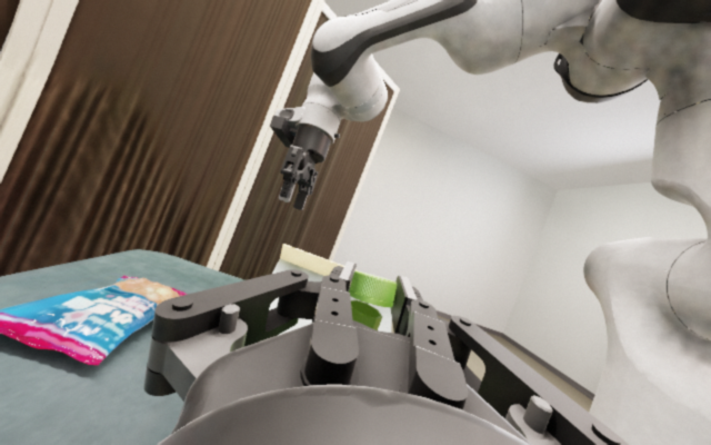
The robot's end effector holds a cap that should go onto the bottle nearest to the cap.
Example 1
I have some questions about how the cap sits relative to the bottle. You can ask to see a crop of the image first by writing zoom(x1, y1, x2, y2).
zoom(320, 250, 440, 370)
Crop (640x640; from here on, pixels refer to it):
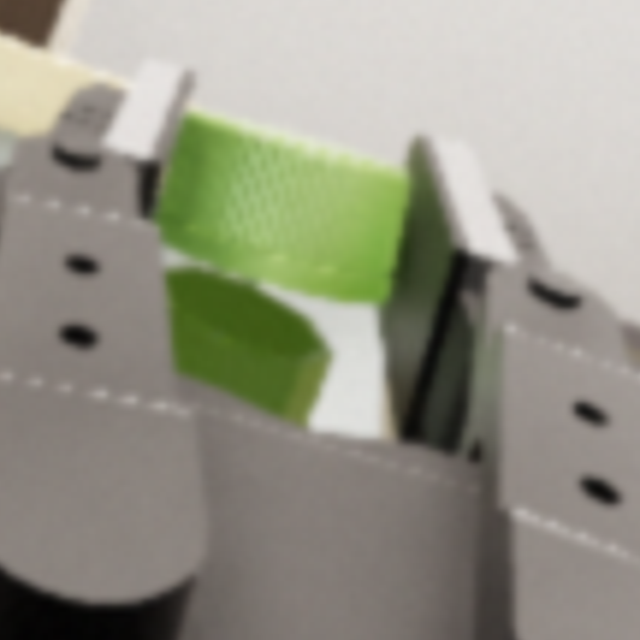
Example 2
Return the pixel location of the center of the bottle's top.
[241, 311]
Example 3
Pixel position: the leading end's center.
[267, 265]
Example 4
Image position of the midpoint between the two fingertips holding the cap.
[284, 190]
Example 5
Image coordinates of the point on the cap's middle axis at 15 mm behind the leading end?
[296, 145]
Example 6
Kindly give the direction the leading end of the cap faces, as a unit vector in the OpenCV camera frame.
[-0.26, 0.95, -0.17]
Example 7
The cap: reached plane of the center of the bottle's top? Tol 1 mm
no
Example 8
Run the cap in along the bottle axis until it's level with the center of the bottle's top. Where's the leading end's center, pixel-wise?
[246, 318]
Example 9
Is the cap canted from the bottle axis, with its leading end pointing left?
no
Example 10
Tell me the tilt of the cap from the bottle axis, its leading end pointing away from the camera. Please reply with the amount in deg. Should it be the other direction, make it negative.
-8.2
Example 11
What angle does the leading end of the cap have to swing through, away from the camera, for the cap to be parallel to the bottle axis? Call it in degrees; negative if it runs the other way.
8.2
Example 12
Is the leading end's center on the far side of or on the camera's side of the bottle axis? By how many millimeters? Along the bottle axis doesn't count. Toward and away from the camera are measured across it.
Hard to tell from this view: probably between 5 mm to the camera's side and 5 mm to the far side. A closer look or another angle would help.
